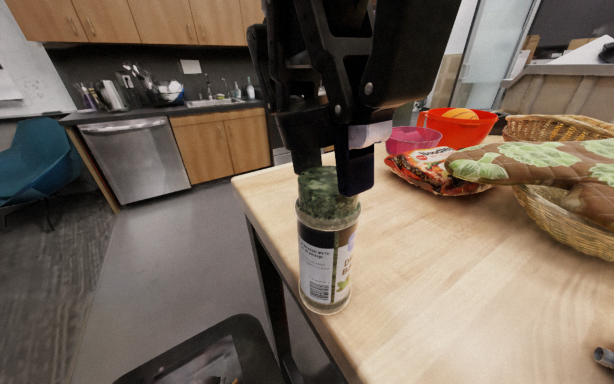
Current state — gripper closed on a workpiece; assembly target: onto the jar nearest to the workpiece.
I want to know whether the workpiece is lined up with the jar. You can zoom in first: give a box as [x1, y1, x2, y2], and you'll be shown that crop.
[240, 80, 380, 220]
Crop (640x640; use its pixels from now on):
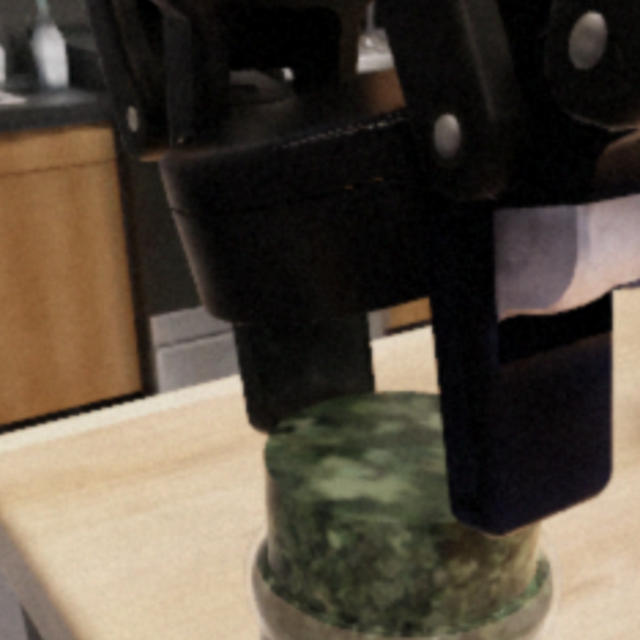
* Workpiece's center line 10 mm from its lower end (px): [364, 177]
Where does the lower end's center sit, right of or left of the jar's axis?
Left
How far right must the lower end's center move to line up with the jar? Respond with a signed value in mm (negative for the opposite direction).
3.9
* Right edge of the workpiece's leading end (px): [572, 206]
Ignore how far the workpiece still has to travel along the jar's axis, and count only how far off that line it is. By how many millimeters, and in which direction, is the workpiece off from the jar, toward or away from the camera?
2.4 mm away from the camera
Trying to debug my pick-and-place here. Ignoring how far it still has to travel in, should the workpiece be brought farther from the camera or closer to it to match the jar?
Closer
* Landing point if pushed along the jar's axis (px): [378, 441]
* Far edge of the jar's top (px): [404, 390]
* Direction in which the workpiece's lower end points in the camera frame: [0.26, 0.85, 0.46]
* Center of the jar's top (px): [404, 449]
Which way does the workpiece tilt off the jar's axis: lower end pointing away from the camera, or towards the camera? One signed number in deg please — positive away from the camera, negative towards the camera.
-1
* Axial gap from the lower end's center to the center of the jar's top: 28.1 mm
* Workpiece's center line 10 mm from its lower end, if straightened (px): [383, 175]
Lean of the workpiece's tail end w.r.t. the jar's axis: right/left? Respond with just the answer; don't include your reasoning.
Left
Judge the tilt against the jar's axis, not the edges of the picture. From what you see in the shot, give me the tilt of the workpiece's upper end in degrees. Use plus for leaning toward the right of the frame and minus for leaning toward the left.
-14°
